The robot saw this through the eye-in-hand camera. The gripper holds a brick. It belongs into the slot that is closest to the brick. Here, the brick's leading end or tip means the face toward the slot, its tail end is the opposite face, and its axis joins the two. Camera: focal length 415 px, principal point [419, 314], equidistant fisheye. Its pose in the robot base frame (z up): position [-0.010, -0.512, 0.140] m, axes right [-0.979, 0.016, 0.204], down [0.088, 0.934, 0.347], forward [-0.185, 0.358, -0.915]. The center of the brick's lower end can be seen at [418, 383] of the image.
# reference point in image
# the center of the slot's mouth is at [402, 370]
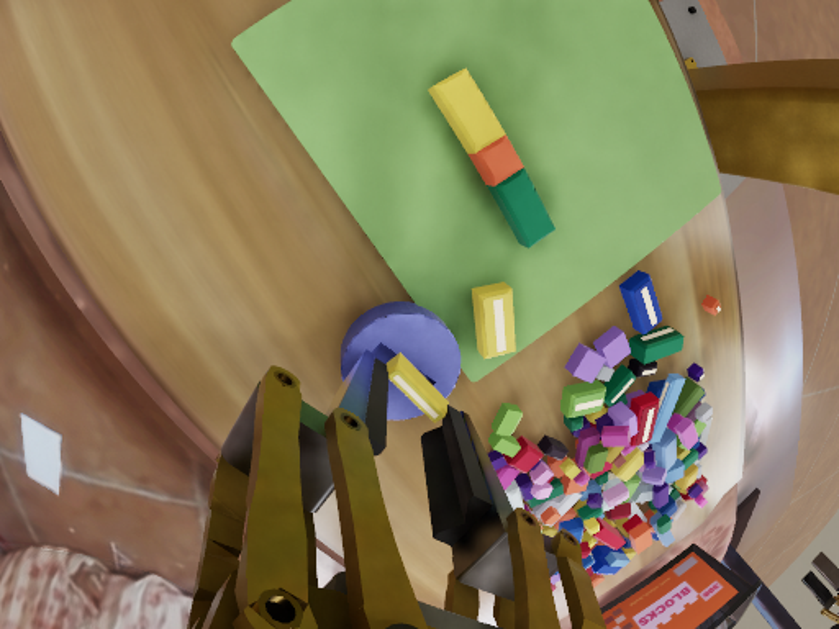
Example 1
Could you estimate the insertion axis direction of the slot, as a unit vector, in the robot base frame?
[0.00, 0.00, -1.00]
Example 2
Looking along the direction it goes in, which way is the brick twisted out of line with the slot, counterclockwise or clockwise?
It's twisted 6° clockwise out of line.
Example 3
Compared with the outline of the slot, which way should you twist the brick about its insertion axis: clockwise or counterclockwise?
Twist it counterclockwise.
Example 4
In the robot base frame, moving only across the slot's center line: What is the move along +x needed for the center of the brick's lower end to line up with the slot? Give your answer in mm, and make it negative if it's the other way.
6
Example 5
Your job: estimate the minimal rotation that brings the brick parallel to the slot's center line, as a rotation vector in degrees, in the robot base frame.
[0, -15, 0]
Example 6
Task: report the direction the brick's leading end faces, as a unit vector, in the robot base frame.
[-0.26, 0.00, -0.96]
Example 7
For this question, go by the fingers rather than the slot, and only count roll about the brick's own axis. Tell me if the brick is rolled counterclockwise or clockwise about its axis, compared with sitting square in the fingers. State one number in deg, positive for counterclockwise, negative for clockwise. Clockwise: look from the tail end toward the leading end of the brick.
-13
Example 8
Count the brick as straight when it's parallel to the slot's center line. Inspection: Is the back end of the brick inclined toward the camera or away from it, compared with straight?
The back end is inclined 5° toward the camera.
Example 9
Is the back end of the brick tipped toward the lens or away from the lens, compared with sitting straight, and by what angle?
Toward the lens, 5°
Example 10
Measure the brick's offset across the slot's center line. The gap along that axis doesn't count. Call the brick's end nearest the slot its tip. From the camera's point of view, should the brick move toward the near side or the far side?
Toward the near side.
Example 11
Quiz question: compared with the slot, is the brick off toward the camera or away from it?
Away from it
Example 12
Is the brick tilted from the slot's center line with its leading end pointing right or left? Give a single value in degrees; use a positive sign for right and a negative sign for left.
15
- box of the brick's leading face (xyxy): [386, 352, 448, 411]
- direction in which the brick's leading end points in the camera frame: [0.06, -0.35, 0.93]
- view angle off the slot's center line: 30°
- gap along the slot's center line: 6 mm
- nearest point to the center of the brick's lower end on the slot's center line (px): [404, 376]
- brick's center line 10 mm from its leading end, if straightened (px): [423, 394]
